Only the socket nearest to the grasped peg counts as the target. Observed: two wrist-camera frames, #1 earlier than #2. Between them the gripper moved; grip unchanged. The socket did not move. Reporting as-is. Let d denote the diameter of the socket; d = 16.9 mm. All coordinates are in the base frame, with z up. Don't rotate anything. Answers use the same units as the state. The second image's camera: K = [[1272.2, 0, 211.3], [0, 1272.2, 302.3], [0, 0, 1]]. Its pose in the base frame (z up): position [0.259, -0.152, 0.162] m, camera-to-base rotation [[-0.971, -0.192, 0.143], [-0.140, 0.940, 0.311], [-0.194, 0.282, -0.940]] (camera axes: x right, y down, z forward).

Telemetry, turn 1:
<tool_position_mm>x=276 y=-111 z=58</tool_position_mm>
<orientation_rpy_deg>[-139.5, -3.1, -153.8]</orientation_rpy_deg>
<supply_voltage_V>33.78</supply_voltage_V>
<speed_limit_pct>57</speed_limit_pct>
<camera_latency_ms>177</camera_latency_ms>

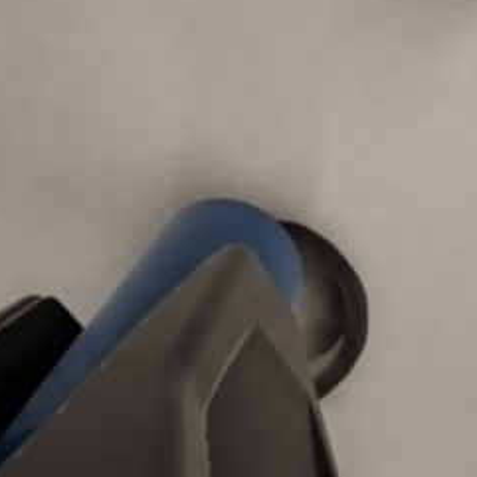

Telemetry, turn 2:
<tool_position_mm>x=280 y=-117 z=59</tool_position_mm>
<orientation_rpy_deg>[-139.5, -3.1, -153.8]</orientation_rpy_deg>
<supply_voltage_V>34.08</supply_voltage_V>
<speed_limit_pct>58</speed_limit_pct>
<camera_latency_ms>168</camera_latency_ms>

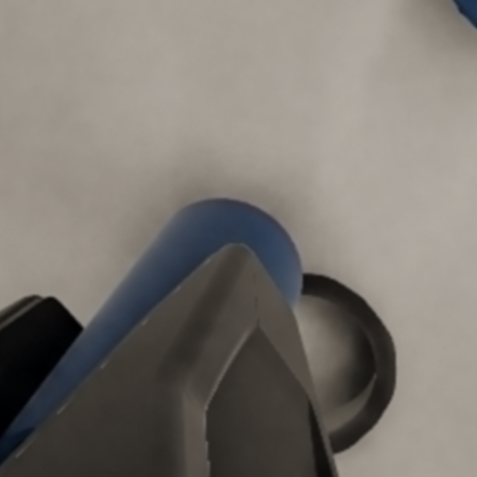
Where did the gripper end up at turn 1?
x=276 y=-111 z=58
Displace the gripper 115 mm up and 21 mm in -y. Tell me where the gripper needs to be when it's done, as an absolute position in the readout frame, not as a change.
x=280 y=-138 z=174
